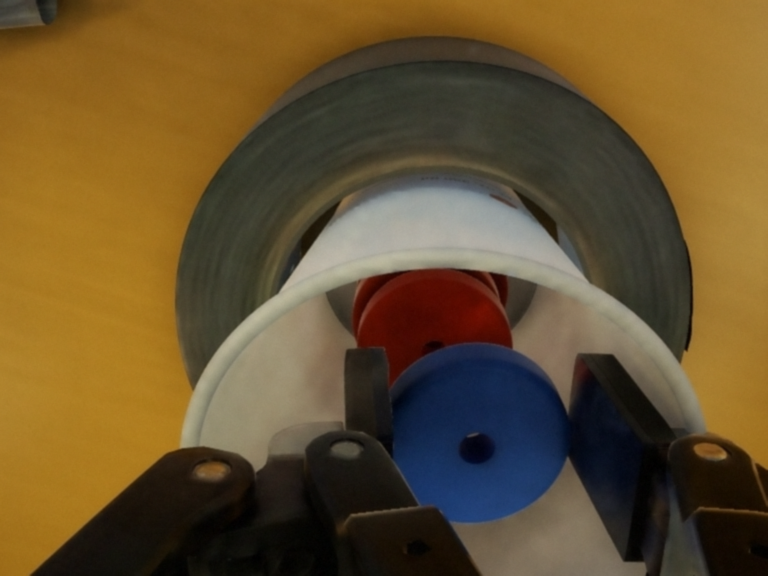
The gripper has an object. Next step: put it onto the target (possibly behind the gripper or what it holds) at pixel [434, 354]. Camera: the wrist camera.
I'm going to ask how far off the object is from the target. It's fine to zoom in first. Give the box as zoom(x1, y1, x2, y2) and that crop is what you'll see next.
zoom(260, 230, 580, 550)
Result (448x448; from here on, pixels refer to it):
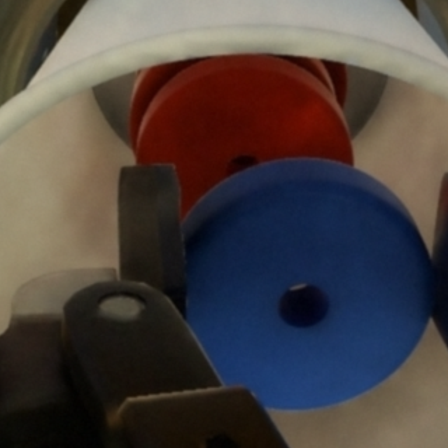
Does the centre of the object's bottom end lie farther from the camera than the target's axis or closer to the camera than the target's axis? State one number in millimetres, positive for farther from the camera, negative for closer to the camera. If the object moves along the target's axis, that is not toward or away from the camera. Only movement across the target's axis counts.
-0.8
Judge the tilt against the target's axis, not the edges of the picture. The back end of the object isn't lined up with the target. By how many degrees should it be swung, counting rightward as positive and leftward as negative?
-4°
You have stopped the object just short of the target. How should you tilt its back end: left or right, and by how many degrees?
Left, 4°
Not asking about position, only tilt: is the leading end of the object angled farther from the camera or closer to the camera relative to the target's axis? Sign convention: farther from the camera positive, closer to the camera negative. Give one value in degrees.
0
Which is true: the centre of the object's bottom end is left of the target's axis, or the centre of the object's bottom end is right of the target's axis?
right
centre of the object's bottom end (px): [293, 268]
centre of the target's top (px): [244, 173]
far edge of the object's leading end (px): [301, 372]
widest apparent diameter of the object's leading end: 257 px
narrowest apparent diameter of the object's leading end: 217 px
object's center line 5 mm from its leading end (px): [298, 287]
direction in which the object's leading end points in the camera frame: [-0.05, -0.39, 0.92]
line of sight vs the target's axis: 28°
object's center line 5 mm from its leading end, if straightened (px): [295, 287]
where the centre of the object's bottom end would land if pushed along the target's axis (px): [281, 166]
